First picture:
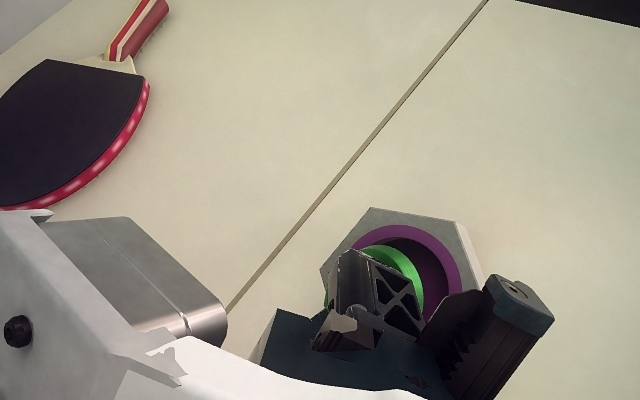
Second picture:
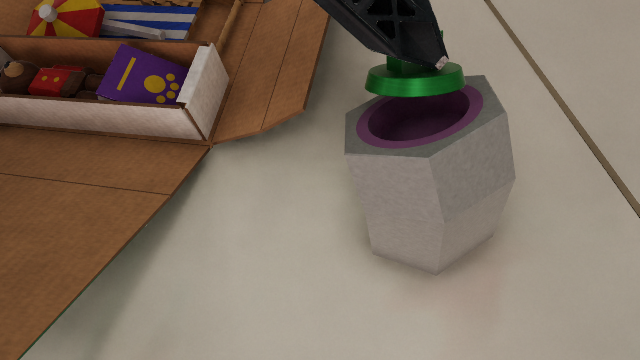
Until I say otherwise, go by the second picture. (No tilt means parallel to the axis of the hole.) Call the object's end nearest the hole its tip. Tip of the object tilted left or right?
Left

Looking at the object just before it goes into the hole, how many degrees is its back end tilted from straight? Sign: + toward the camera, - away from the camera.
-11°

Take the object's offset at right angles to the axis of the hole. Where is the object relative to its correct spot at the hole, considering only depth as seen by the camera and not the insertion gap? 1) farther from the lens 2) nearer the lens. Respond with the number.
1

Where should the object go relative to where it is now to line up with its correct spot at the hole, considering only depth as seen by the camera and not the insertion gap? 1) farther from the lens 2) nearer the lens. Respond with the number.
2

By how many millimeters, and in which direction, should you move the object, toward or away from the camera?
5.5 mm toward the camera

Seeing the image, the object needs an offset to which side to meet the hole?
The left
